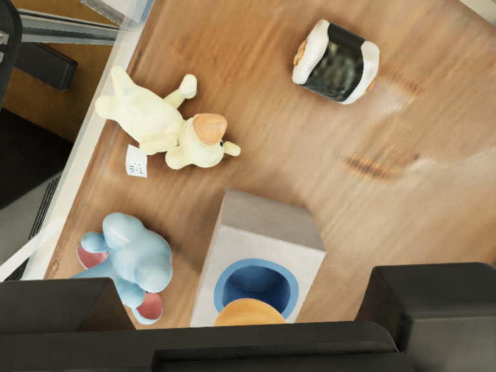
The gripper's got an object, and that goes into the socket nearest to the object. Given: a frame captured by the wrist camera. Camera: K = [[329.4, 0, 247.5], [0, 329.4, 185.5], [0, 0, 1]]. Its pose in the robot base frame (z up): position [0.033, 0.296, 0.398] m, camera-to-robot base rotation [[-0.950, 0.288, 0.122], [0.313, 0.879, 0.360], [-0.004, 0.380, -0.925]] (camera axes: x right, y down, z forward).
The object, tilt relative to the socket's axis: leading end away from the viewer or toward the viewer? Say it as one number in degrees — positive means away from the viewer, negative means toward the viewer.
13.3
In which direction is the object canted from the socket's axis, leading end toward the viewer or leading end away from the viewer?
Away
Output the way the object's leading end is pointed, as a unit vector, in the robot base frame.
[0.08, 0.22, -0.97]
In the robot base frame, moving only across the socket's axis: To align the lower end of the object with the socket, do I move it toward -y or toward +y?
+y
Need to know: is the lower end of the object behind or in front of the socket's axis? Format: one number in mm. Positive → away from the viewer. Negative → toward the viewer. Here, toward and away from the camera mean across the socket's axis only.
-0.3
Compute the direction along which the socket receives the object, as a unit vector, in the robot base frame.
[0.00, 0.00, -1.00]
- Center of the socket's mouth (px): [256, 295]
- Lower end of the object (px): [249, 332]
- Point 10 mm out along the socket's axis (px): [256, 307]
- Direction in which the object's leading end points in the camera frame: [0.00, -0.16, 0.99]
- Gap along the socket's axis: 27.0 mm
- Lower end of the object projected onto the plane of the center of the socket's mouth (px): [249, 294]
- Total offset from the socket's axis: 3.8 mm
